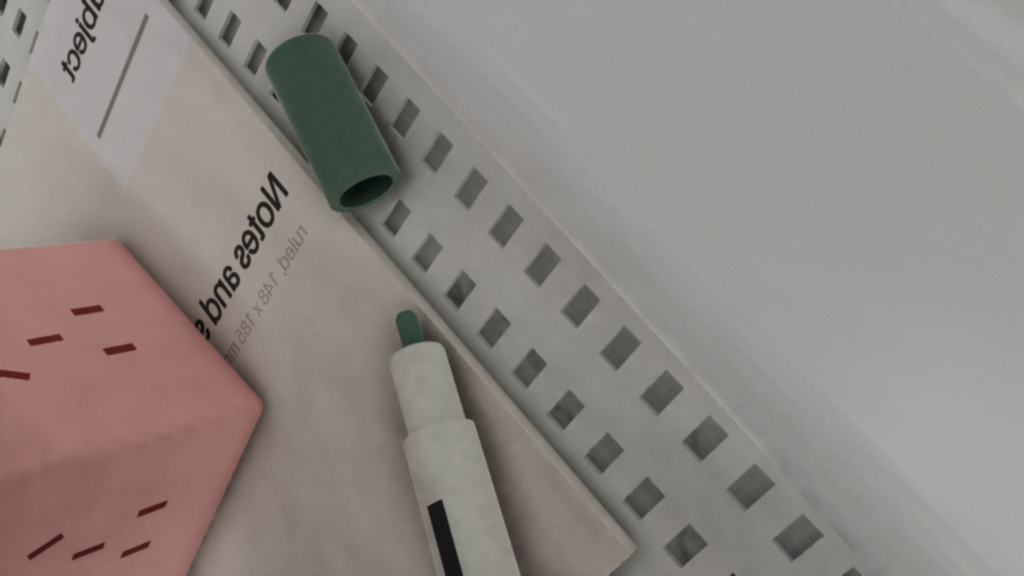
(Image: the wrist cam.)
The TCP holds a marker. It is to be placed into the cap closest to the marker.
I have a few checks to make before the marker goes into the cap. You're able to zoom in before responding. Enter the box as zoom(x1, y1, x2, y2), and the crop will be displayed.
zoom(230, 170, 580, 520)
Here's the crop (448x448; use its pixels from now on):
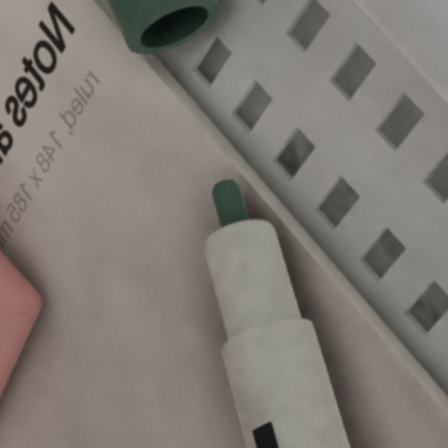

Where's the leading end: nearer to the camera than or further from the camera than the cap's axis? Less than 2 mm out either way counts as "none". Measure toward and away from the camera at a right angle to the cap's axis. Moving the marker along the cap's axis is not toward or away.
further

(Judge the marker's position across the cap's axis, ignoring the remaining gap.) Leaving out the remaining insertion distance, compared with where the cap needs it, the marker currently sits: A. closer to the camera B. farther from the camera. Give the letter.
B

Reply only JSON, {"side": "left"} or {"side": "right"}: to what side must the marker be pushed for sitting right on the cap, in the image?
{"side": "right"}

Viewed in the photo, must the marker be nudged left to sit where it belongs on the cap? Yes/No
No

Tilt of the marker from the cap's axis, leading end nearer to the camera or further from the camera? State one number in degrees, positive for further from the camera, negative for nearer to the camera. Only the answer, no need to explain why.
11

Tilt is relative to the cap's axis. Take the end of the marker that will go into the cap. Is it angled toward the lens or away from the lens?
Away from the lens

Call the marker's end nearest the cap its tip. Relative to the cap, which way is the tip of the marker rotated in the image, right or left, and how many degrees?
Right, 9 degrees

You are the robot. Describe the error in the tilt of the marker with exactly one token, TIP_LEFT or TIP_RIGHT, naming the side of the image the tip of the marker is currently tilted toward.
TIP_RIGHT

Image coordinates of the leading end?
(223, 182)

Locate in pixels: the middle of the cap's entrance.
(174, 27)

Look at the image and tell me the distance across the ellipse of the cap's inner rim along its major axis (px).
74 px

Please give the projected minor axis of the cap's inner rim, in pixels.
29 px

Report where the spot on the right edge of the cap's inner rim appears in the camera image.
(208, 11)

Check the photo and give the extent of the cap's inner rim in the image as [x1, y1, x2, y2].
[140, 6, 208, 47]

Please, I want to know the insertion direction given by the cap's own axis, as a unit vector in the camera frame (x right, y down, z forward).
[-0.45, -0.86, 0.22]

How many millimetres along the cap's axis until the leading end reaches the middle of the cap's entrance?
22 mm

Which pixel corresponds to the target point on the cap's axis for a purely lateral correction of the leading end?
(241, 162)

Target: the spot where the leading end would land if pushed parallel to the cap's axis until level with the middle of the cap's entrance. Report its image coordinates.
(158, 50)
